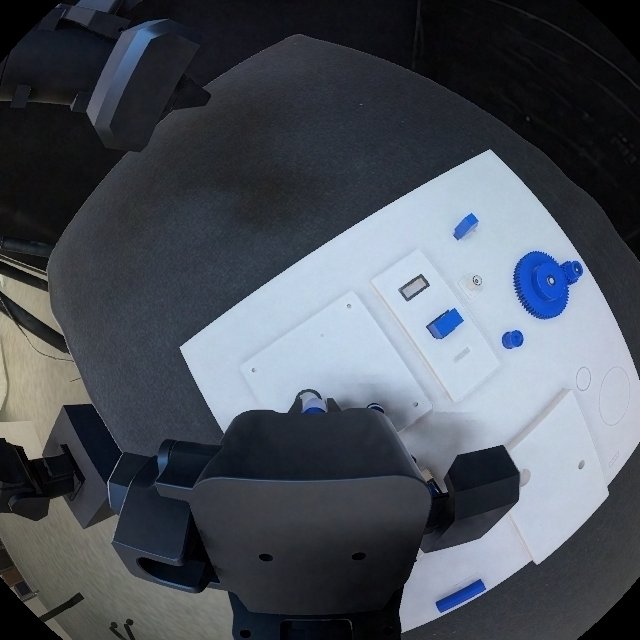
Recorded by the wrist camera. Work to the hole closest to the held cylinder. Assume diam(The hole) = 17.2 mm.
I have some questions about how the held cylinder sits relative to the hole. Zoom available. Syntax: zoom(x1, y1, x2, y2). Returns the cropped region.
zoom(260, 350, 360, 450)
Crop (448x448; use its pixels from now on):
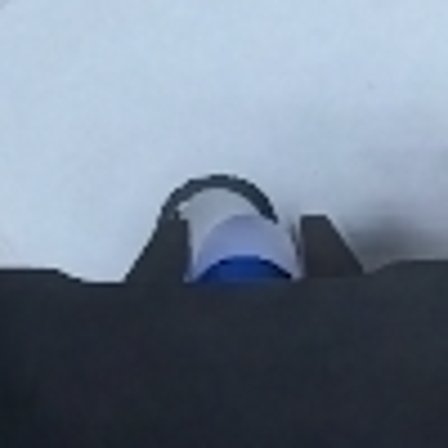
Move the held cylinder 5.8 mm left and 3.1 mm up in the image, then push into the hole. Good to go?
Not yet. Swing the held cylinder's tail end 8° left, pivoting on its leading end. Then make that move, and push it straight in.
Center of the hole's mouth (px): (217, 239)
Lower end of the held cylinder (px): (247, 261)
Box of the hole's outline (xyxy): [167, 188, 267, 288]
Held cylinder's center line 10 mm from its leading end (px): (246, 270)
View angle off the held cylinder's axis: 8°
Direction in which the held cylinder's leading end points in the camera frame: [-0.01, 0.17, 0.99]
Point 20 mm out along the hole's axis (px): (193, 254)
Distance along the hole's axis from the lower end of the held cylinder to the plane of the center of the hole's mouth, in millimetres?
Hard to tell from nearly end-on: roughly 0 to 14 mm. A side view would settle it.
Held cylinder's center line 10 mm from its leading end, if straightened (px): (237, 270)
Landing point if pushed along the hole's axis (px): (251, 258)
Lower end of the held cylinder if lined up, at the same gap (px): (212, 242)
